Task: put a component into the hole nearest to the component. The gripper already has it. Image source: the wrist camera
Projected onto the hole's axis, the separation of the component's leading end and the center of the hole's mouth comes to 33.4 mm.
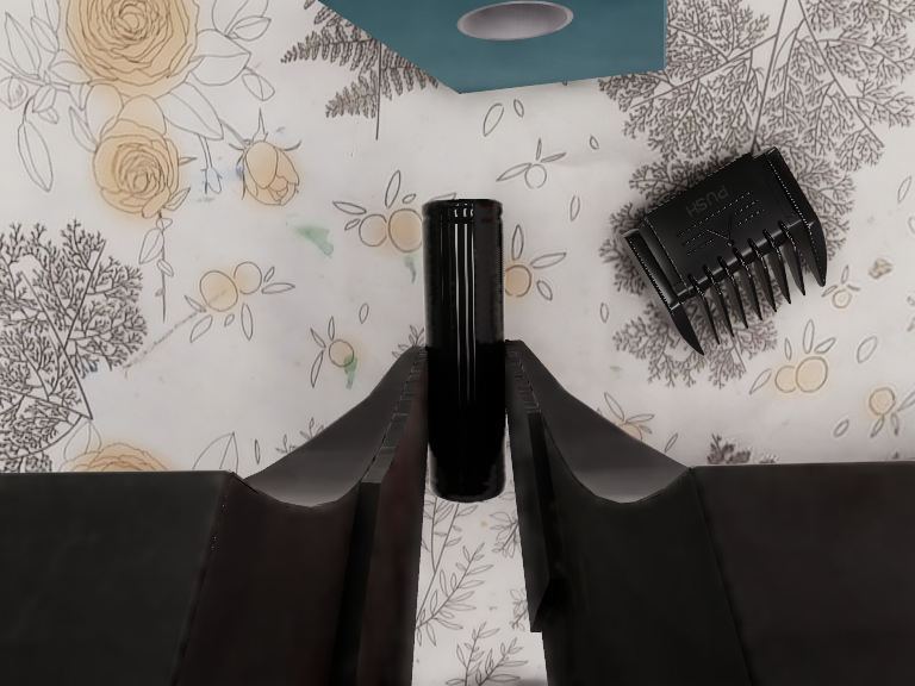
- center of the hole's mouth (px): (514, 22)
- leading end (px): (462, 201)
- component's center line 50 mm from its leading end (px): (466, 420)
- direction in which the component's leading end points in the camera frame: [-0.02, -0.99, -0.16]
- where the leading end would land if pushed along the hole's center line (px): (455, 40)
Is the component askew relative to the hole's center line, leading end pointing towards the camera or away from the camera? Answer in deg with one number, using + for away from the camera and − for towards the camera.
0
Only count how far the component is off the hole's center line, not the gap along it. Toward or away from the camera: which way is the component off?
Away from the camera
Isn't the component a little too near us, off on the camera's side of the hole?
No
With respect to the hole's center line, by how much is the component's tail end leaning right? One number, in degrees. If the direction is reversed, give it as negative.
-1
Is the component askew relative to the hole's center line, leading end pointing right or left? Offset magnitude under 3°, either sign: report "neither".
neither
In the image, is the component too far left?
Yes
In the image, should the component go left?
No
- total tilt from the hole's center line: 1°
